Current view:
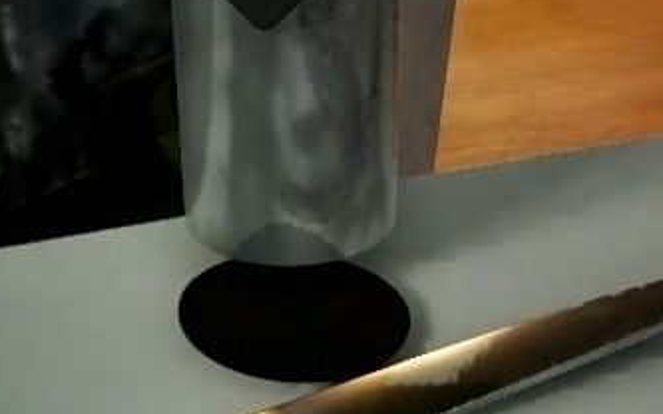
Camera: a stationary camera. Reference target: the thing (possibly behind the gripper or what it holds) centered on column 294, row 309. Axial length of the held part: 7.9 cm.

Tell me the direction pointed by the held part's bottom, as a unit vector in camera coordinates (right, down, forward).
[0.02, 0.84, 0.55]

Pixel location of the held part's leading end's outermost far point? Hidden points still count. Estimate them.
x=293, y=171

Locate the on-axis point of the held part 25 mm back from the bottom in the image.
x=287, y=57

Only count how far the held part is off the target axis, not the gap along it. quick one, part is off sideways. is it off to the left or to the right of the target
to the left

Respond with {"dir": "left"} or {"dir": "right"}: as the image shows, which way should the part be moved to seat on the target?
{"dir": "right"}

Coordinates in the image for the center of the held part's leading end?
x=290, y=215

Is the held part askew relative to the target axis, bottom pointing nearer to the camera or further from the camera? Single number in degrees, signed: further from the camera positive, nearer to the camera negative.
-1

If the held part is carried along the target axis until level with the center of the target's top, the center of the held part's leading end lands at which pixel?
x=288, y=233

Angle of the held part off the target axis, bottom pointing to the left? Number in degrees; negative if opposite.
-4

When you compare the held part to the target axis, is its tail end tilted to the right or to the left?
Left

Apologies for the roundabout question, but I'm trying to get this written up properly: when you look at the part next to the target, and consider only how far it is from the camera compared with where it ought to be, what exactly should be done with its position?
Move it closer to the camera
